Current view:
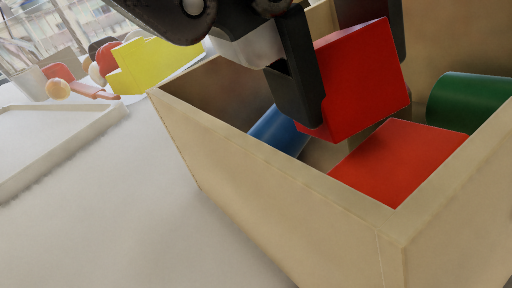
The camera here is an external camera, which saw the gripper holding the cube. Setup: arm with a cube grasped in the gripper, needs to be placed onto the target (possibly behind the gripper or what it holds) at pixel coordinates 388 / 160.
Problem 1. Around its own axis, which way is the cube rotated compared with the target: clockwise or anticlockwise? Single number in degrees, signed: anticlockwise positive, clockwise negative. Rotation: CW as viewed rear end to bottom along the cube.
-15.7
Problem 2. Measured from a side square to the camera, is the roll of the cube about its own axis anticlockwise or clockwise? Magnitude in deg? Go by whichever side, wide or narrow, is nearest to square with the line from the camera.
anticlockwise, 28.5°
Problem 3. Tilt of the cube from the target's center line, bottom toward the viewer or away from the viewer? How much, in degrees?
toward, 12.0°
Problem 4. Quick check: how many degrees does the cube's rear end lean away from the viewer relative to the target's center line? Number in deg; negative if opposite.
+12.0
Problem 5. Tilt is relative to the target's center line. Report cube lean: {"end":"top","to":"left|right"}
{"end":"top","to":"left"}
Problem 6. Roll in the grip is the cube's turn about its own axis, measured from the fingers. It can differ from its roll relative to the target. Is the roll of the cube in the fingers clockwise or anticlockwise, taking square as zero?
clockwise
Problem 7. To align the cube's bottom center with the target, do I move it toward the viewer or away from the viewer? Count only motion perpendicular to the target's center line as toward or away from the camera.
toward
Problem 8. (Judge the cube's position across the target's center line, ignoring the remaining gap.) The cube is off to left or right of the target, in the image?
Left
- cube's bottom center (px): (348, 119)
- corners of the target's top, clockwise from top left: (308, 186), (389, 115), (472, 133), (388, 228)
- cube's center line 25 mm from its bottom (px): (326, 52)
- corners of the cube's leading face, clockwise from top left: (297, 131), (358, 99), (412, 104), (335, 145)
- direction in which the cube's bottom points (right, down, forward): [0.39, 0.87, 0.29]
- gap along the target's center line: 10.1 mm
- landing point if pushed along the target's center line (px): (352, 141)
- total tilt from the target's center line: 14.9°
